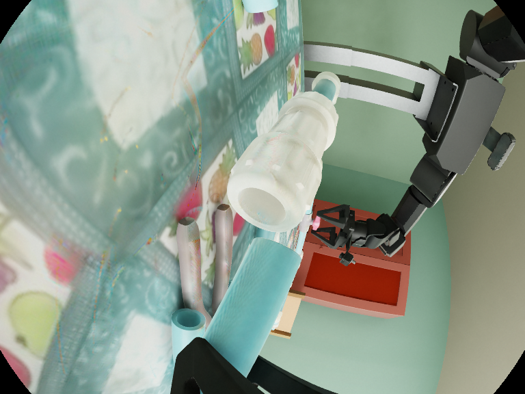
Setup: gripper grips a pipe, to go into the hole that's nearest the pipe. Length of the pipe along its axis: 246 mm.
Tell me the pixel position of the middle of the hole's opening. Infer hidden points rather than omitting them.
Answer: (261, 208)
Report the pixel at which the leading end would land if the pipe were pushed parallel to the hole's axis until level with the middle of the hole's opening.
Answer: (288, 225)
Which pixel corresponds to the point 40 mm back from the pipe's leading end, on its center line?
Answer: (233, 339)
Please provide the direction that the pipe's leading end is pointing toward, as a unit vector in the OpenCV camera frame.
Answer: [0.42, -0.79, 0.45]
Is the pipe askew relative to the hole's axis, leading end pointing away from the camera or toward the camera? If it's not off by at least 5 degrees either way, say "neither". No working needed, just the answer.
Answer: toward
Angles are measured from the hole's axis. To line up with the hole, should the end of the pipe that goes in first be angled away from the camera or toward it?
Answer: away
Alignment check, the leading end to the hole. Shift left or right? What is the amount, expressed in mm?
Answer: left, 13.7 mm
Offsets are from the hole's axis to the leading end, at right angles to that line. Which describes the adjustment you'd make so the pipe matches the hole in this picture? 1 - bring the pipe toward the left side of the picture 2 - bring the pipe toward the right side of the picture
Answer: 1
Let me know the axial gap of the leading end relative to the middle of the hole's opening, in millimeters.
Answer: 11.7 mm
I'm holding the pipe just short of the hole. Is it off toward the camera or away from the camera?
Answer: It's off away from the camera.
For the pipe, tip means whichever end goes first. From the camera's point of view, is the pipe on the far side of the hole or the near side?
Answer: The far side
